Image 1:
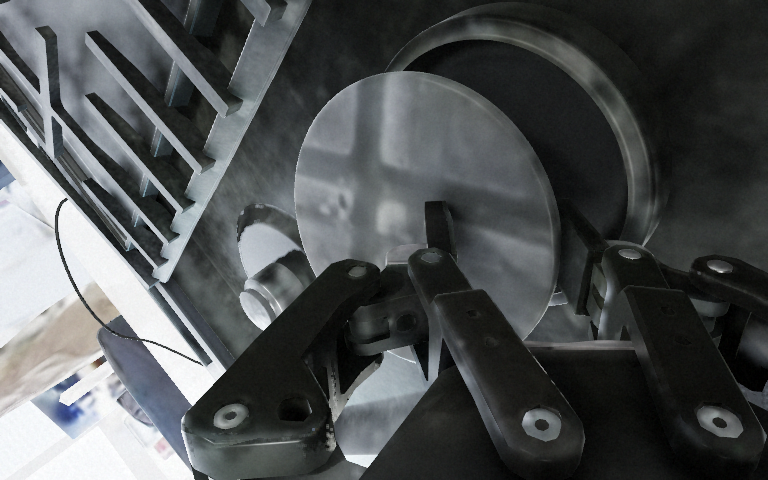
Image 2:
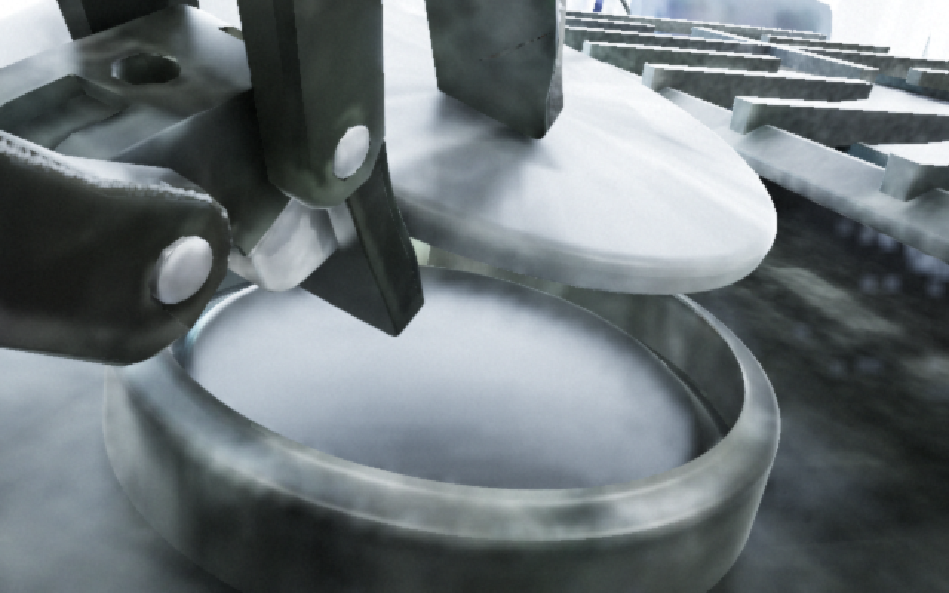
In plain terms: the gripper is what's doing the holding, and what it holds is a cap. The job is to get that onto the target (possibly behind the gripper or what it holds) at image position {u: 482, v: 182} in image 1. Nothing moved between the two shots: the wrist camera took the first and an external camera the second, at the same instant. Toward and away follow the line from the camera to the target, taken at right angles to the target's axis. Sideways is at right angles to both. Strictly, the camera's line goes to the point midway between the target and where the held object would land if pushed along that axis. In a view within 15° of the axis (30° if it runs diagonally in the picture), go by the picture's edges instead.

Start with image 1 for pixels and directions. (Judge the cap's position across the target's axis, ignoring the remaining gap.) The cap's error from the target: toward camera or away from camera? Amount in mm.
Away from camera, 10.8 mm.
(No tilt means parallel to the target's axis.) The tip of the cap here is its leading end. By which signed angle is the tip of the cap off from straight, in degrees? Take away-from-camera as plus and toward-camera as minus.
+12°
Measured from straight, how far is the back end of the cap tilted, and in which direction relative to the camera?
12°, toward the camera
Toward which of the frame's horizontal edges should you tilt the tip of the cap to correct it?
Toward the top edge
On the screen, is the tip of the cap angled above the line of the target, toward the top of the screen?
No
